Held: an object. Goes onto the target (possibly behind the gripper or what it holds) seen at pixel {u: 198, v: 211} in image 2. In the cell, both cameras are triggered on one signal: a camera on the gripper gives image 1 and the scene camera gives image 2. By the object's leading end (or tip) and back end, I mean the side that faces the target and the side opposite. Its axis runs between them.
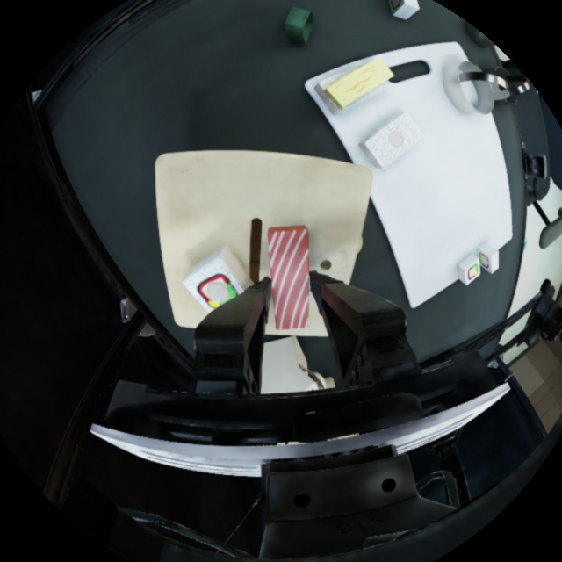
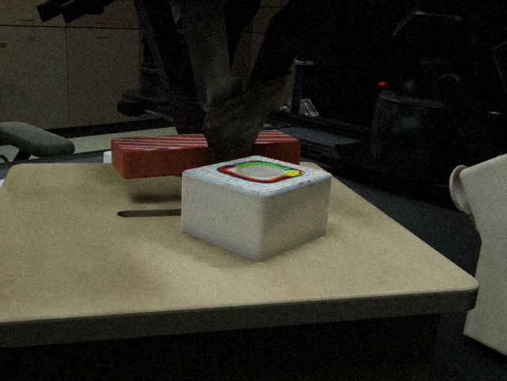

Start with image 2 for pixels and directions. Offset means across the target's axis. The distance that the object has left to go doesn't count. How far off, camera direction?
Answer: 26 mm too far from the camera.
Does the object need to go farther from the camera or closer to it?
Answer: Closer to the camera, by 26 mm.
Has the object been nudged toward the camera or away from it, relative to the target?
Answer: Away from it
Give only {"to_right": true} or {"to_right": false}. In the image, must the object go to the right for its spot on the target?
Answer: {"to_right": false}
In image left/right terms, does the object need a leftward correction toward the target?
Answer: Yes
